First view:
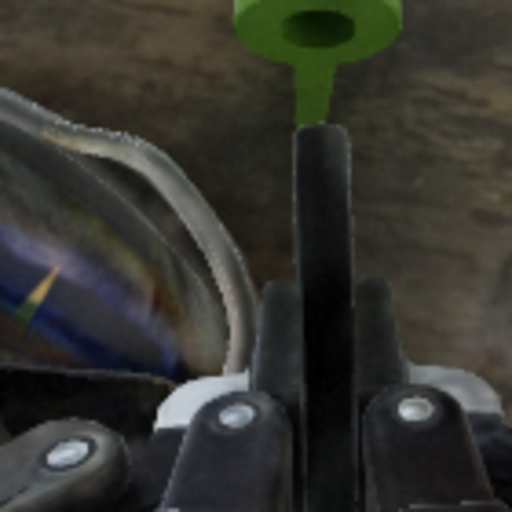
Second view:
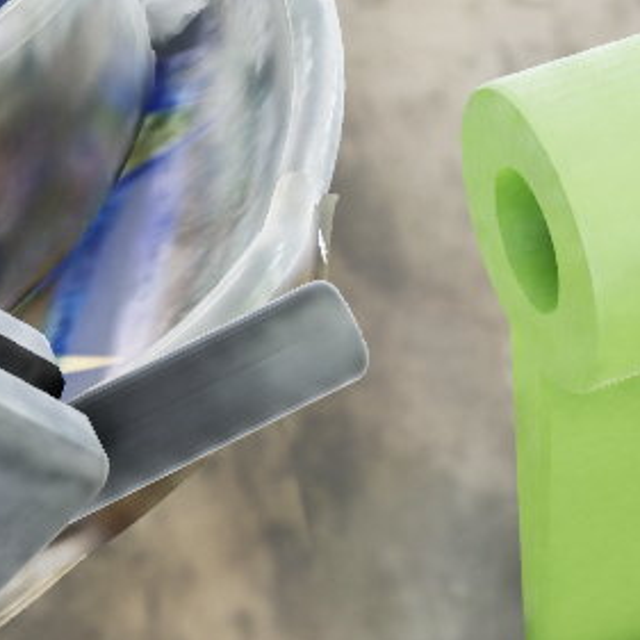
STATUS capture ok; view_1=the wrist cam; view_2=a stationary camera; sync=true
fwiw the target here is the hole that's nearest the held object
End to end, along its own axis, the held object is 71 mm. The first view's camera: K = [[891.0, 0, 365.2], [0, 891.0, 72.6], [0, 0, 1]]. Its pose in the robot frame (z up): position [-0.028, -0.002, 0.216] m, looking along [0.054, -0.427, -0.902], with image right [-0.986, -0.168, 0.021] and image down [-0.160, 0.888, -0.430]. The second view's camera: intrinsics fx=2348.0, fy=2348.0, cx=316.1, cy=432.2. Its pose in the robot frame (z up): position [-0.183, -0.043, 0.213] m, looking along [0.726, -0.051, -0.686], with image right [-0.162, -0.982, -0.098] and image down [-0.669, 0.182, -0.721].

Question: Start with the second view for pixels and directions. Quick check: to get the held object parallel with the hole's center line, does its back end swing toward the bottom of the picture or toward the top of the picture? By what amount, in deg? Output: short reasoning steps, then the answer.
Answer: Leading end at (352, 321)
20 mm back along its center line: (165, 414)
If it were straight, that would be at (156, 387)
The difference has a component of 28.4 px toward the bottom of the picture
At about 10.55 px/mm, that's 28.4 / 10.55 = 2.7 mm
Its back end leans asin(2.7 / 20) = 8° that way, so its leading end points toward the top of the picture
=> Up, 8°

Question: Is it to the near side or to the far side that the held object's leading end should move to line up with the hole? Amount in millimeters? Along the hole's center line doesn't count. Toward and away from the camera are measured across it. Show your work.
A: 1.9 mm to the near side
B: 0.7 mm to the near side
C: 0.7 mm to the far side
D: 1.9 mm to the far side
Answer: The second view: leading end at (352, 321), hole at (526, 241)
The first view: leading end at (320, 127), hole at (318, 30)
Let g be the gap along the axis, d the offset away from the second view's camera, and s the offset downward in the second view
s ≈ 2.0 mm
In the second view it looks 18.2 mm out along the axis: 0.95 g + 0.31 d = 18.2
In the first view it looks 0.0 mm across the axis (right is positive): -0.73 d + 0.68 s = 0.0
Solving: g = 18.5 mm, d = 1.9 mm
=> A

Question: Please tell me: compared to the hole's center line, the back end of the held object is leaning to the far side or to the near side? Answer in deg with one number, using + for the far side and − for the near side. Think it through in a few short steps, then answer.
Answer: If it were straight, the held object would be seen about 77° from end-on
It's seen about 84° from end-on
Its back end leans 84 - 77 = 7° to the far side, so its leading end points to the near side
=> 7
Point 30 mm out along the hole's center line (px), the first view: (322, 183)
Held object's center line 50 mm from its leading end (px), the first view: (328, 422)
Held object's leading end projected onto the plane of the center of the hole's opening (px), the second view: (527, 262)
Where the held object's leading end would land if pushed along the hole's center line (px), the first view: (318, 36)
